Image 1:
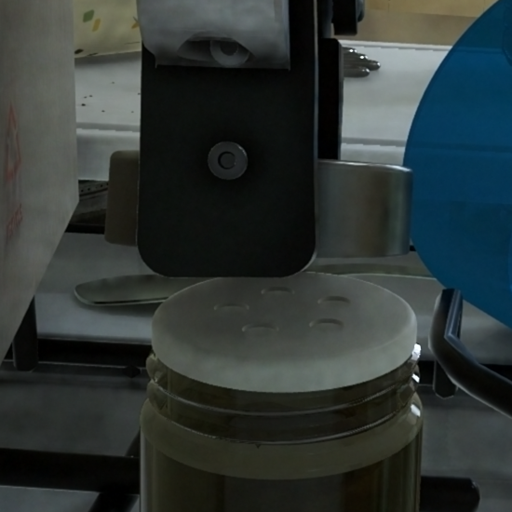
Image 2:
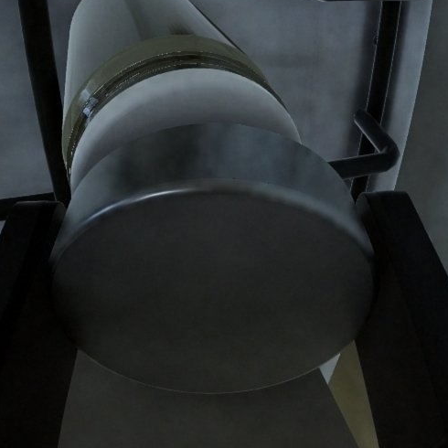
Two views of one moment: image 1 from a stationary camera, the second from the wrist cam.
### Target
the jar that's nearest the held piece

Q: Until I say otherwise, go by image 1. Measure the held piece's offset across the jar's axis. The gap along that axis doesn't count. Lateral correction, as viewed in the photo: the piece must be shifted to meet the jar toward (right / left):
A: Right
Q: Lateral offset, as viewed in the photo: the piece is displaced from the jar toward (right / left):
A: Left
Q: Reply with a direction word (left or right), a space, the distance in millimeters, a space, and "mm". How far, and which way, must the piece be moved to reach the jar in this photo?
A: right 4.2 mm
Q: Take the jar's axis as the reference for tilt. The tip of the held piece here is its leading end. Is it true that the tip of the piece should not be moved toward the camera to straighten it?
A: Yes
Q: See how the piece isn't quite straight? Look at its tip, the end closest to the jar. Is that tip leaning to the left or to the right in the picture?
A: Left
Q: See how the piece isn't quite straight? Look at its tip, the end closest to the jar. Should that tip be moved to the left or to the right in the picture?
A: Right
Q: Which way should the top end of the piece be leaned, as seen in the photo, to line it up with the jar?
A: Left
